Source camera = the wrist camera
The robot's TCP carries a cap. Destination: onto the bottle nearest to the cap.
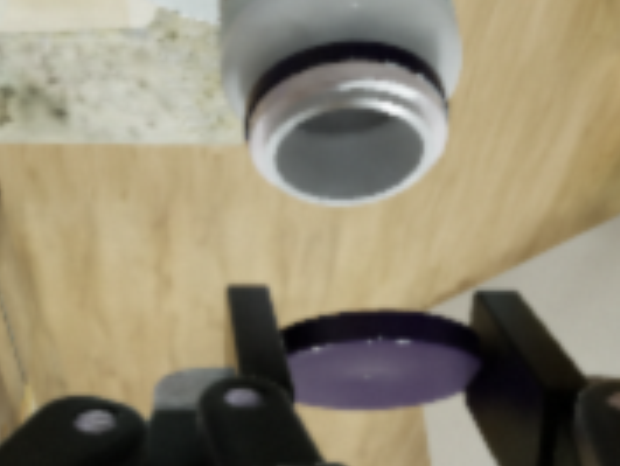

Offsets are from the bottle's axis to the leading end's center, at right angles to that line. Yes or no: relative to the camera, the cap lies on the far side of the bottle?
Yes

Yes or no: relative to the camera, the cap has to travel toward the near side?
Yes

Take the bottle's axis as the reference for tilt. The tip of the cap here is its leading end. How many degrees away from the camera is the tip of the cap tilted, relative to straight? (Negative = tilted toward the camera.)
-8°

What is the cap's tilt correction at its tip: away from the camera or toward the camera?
The tip needs 8° away from the camera.

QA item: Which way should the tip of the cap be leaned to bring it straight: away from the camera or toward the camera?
The tip should be leaned 8° away from the camera.
